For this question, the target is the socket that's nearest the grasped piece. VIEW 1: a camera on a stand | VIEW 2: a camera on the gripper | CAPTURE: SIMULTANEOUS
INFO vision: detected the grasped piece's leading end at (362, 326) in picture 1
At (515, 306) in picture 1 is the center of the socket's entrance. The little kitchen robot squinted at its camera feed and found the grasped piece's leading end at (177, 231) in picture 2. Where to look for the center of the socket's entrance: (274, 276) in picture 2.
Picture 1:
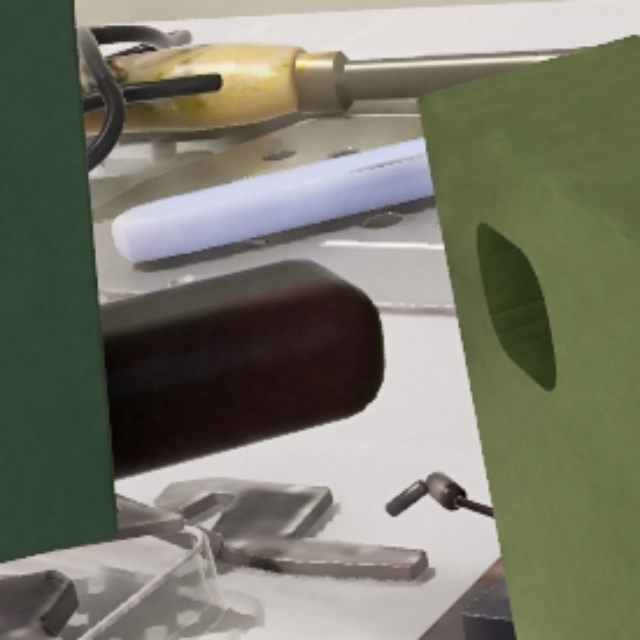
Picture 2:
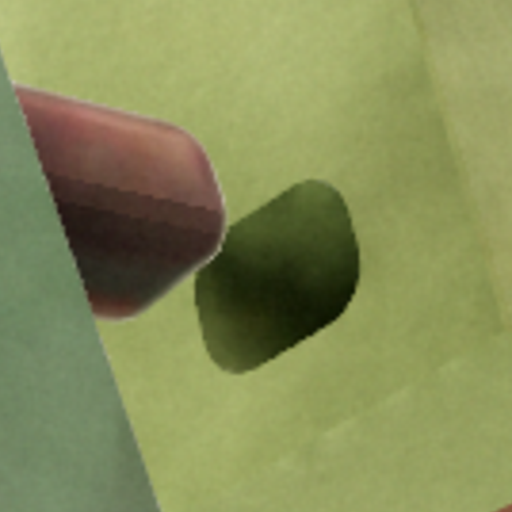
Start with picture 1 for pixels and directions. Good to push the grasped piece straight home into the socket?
Not yet. Tilt the grasped piece's back end 2.6 degrees toward the bottom of the picture and 9.3 degrees to the far side, pivoting on its leading end. Move the grasped piece 2.0 mm toward the bottom of the picture and 0.7 mm to the near side. Then push it straight in.
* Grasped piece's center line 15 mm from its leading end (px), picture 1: (175, 373)
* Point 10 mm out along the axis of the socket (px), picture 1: (392, 344)
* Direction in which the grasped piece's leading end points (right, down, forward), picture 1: [0.90, -0.24, 0.36]
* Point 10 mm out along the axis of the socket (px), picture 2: (175, 230)
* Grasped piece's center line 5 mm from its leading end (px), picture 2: (118, 219)
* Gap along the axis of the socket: 11.7 mm
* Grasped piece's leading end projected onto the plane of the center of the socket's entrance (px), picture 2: (294, 285)
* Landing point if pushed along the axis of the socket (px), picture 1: (505, 282)
